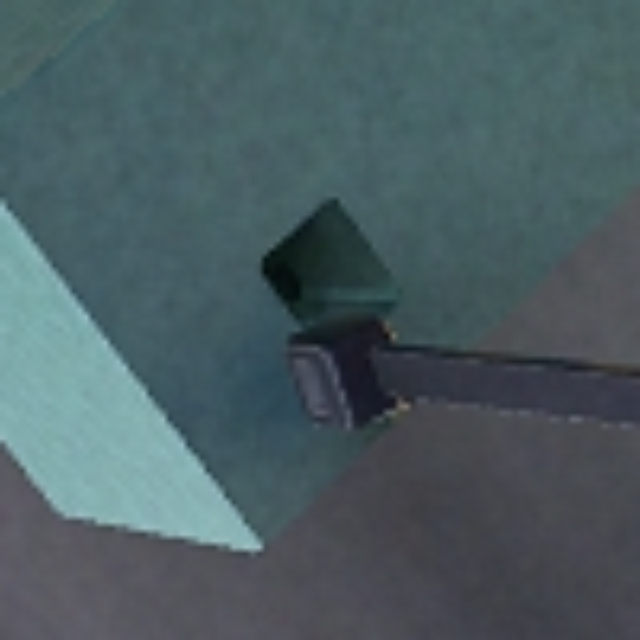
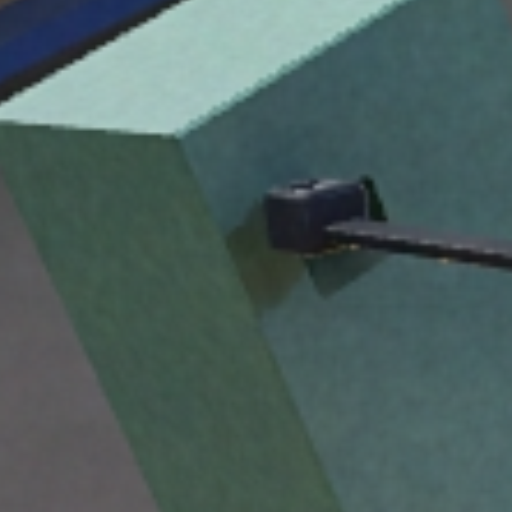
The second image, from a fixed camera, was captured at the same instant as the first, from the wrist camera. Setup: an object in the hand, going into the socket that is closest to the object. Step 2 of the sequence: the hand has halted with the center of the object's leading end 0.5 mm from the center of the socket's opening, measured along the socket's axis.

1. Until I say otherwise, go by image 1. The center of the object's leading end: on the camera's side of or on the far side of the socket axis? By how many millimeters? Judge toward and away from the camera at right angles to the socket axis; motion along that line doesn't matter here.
0.4 mm to the camera's side
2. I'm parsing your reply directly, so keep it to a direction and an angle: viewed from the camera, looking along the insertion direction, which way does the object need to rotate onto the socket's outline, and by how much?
counterclockwise 17°
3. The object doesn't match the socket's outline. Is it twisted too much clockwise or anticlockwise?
clockwise
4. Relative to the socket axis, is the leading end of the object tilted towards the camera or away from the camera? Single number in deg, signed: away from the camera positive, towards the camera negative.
-1
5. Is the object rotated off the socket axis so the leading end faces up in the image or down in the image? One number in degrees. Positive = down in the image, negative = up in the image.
-1
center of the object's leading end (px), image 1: (322, 369)
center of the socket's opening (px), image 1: (332, 280)
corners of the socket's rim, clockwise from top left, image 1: (255, 264), (333, 193), (407, 296), (331, 368)
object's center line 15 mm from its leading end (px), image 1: (469, 385)
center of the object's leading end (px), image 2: (294, 212)
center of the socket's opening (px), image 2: (345, 236)
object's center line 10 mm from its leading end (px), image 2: (383, 225)
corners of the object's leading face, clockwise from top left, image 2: (256, 191), (322, 175), (330, 233), (264, 250)
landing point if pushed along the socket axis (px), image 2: (290, 212)
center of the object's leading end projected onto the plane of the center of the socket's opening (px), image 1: (318, 368)
